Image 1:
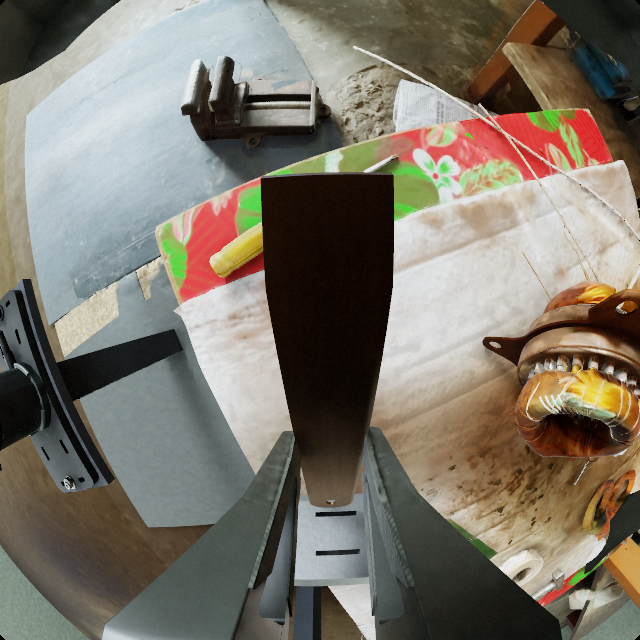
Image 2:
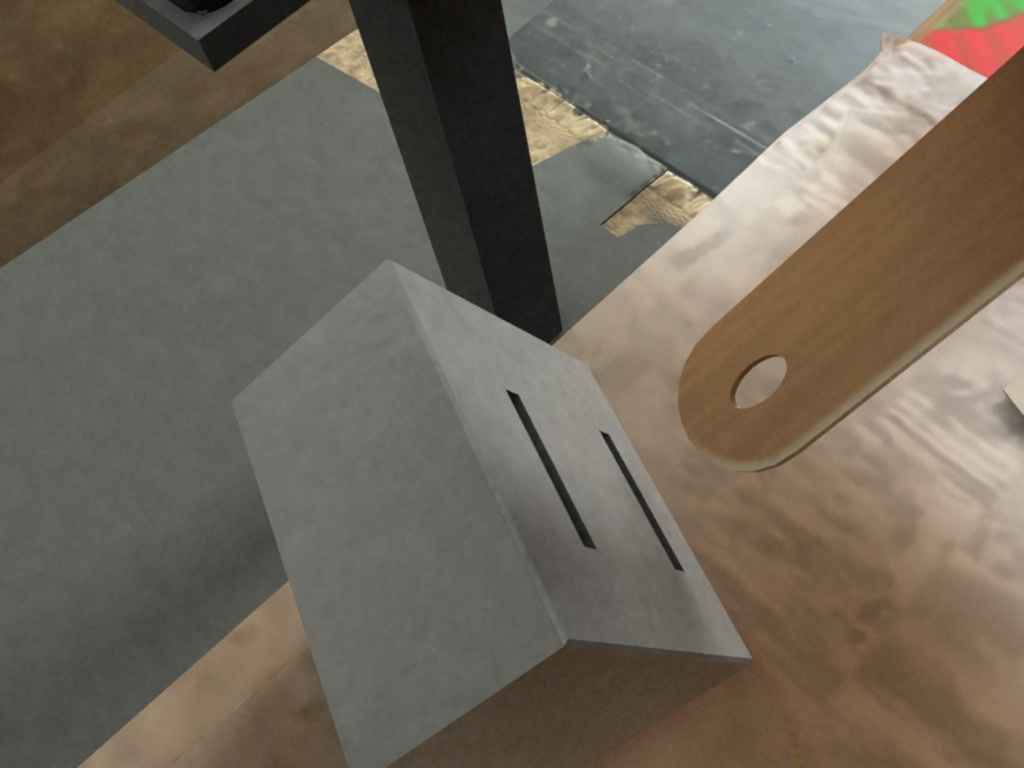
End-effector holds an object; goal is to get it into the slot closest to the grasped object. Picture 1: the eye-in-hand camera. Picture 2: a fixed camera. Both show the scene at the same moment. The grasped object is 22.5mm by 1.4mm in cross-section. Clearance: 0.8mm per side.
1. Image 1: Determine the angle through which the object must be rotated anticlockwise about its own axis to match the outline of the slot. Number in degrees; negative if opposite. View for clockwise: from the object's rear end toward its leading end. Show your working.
Across its leading end, its midline runs from (321, 506) to (341, 506)
Matched to the slot, that would run from (321, 507) to (341, 506)
So it's rolled about 1° clockwise
Answer: 1
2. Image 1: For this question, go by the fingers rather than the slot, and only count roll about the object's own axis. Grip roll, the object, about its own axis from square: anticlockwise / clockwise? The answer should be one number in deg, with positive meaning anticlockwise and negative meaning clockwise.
1
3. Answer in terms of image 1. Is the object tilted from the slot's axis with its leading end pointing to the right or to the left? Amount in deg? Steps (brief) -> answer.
Leading end at (331, 506)
50 mm back along its center line: (331, 478)
If it were straight, that would be at (332, 464)
The difference has a component of 0.5 px to the left
At about 2.37 px/mm, that's 0.5 / 2.37 = 0.2 mm
Its rear end leans asin(0.2 / 50) = 0° that way
Answer: 0°
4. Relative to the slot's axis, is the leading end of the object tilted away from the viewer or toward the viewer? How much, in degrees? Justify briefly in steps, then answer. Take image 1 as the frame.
Leading end at (331, 506)
50 mm back along its center line: (331, 478)
If it were straight, that would be at (332, 464)
The difference has a component of 13.2 px toward the viewer
At about 2.01 px/mm, that's 13.2 / 2.01 = 6.6 mm
Its rear end leans asin(6.6 / 50) = 8° that way, so its leading end points away from the viewer
Answer: 8° away
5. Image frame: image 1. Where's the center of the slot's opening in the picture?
(336, 513)
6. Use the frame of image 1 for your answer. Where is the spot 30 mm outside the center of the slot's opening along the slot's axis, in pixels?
(337, 494)
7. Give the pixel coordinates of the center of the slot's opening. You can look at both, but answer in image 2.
(640, 498)
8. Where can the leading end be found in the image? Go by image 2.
(691, 440)
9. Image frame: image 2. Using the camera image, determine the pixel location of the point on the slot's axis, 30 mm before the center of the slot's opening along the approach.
(813, 373)
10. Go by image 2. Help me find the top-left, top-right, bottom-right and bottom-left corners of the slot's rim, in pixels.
(598, 430), (608, 434), (684, 571), (675, 569)
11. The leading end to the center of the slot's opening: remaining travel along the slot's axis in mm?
10.7 mm
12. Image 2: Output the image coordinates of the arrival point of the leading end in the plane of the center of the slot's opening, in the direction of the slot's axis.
(633, 482)
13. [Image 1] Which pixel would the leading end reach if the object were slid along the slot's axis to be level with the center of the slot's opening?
(331, 513)
